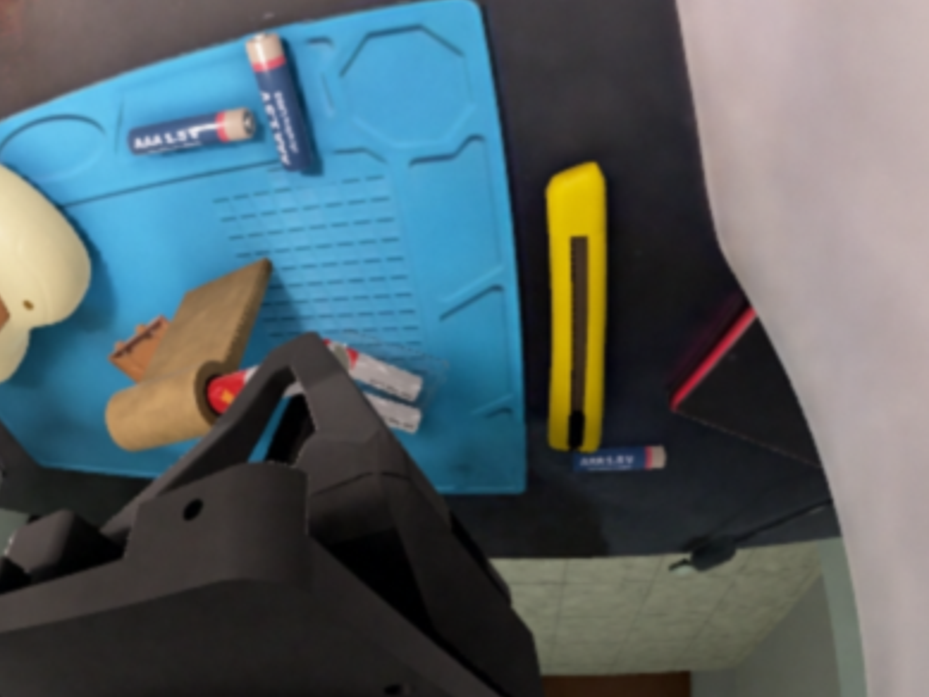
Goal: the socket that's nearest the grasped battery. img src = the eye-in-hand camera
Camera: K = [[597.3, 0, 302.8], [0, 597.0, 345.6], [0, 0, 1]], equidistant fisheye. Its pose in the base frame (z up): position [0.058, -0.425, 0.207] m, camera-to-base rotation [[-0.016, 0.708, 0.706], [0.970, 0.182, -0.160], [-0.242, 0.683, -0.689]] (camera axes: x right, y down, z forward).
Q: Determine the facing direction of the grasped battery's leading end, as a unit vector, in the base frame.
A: [0.57, -0.82, 0.01]
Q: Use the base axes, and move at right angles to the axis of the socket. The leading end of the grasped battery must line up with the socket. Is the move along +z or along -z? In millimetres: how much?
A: -z, 1.4 mm
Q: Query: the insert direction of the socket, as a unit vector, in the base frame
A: [0.57, -0.82, 0.00]
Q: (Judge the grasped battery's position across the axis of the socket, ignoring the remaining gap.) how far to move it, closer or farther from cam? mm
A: farther, 1.7 mm
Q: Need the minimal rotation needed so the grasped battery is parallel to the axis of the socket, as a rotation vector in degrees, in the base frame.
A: [0, 0, 0]
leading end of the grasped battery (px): (216, 397)
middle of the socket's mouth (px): (219, 395)
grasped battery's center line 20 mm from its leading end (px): (268, 381)
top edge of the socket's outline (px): (213, 374)
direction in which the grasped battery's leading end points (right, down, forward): [-0.81, 0.26, 0.53]
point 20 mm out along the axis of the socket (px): (271, 381)
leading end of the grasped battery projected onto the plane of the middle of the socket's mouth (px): (216, 397)
